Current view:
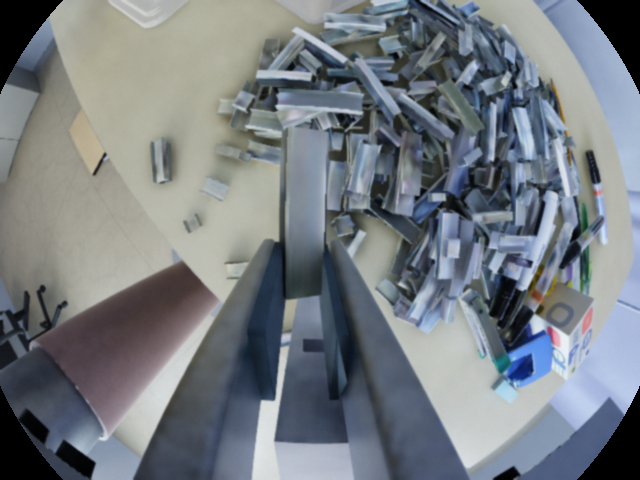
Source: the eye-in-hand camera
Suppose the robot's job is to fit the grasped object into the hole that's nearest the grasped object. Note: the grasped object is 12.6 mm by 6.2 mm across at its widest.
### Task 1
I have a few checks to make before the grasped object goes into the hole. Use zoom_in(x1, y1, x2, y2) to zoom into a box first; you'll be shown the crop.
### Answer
zoom_in(190, 130, 510, 450)
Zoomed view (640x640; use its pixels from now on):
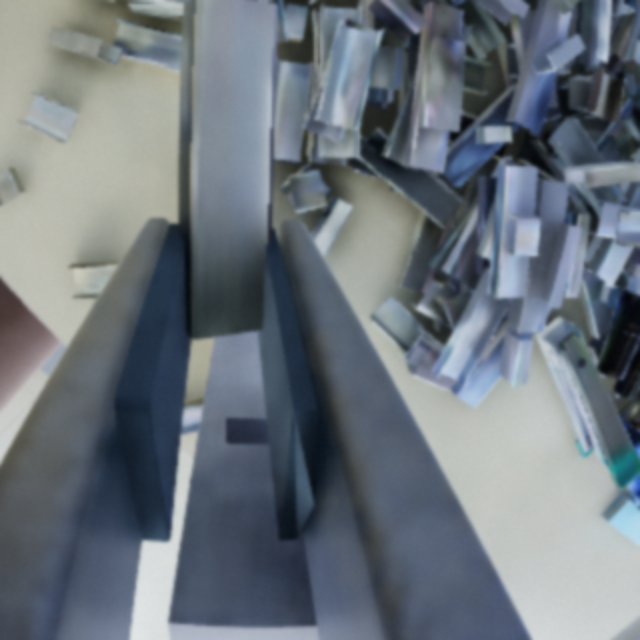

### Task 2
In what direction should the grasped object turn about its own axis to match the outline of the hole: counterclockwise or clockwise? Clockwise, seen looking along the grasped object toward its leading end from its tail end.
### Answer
Clockwise

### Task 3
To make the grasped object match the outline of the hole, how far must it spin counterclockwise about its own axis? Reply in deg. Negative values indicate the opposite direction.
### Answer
-26

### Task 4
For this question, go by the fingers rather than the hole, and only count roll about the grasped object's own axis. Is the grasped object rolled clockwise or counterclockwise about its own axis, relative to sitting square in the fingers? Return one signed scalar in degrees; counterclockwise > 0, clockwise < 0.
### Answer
23

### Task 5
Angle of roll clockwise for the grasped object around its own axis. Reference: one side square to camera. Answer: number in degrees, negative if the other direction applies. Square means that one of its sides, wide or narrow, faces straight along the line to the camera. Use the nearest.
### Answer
-23

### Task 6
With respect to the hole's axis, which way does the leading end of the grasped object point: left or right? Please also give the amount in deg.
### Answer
1 degree right

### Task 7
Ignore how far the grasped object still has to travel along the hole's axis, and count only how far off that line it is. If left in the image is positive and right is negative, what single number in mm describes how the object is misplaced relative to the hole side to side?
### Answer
+8 mm
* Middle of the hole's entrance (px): (267, 431)
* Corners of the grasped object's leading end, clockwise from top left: (179, 325), (252, 315), (270, 328), (192, 340)
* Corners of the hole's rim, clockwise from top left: (226, 417), (307, 419), (312, 444), (224, 443)
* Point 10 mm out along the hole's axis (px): (270, 380)
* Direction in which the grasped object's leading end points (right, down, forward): [-0.02, 0.99, 0.15]
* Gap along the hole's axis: 19 mm
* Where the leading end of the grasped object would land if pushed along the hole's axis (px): (223, 430)
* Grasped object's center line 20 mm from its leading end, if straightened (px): (228, 197)
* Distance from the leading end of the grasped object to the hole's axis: 8 mm
